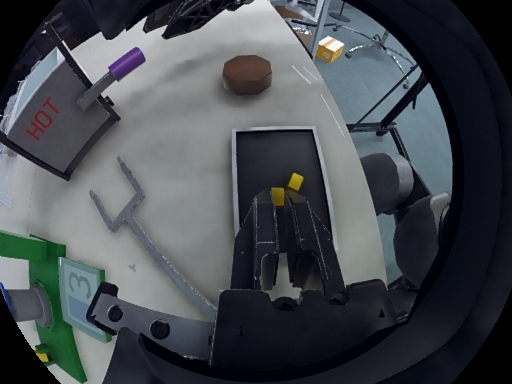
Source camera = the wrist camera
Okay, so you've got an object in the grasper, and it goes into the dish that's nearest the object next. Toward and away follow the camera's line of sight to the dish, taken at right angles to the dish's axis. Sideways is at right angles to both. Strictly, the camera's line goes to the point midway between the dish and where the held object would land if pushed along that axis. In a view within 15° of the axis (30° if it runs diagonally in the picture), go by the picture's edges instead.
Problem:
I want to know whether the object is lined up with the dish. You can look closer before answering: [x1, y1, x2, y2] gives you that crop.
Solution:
[140, 100, 400, 360]
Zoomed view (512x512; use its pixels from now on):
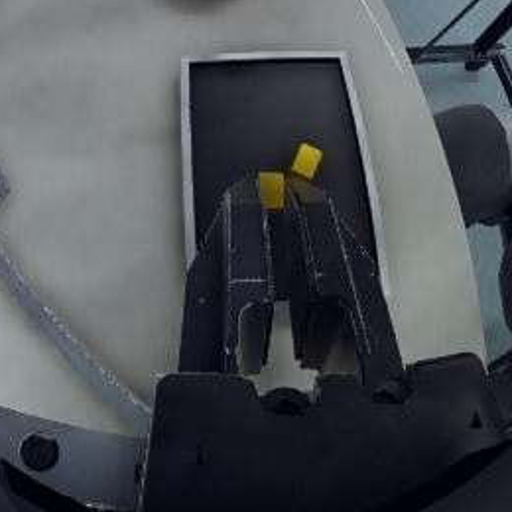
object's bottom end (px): (269, 195)
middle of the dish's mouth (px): (280, 166)
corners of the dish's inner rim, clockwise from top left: (187, 61), (340, 56), (382, 289), (198, 308)
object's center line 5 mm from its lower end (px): (270, 193)
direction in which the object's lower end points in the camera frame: [0.04, 0.20, 0.98]
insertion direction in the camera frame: [-0.01, 0.29, 0.96]
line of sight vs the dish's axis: 21.1 degrees
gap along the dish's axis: 5.4 mm
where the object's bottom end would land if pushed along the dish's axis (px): (267, 200)
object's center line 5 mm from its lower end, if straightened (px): (271, 191)
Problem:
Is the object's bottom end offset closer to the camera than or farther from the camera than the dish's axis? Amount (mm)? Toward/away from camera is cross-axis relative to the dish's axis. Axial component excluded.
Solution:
12.3 mm closer
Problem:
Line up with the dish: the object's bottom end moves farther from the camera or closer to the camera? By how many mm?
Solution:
12.3 mm farther
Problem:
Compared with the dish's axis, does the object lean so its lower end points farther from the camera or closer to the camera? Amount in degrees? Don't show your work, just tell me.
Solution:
6.3 degrees farther
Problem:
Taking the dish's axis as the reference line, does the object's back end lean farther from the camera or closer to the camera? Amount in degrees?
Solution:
6.3 degrees closer
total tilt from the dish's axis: 6.3 degrees
